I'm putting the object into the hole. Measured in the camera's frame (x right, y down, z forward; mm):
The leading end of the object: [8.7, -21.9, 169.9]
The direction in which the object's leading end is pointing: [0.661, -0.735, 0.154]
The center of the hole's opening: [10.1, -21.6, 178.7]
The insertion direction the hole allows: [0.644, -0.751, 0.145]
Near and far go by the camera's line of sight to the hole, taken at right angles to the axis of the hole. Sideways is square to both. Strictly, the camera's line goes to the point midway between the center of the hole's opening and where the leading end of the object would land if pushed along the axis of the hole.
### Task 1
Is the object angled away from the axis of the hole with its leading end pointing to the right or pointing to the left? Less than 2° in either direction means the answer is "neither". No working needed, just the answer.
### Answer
neither
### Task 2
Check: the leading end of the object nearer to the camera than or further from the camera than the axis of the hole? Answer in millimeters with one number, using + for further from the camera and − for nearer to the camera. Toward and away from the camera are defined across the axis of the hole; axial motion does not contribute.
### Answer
-8.6
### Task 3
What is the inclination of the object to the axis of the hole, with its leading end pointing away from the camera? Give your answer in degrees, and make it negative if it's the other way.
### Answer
0
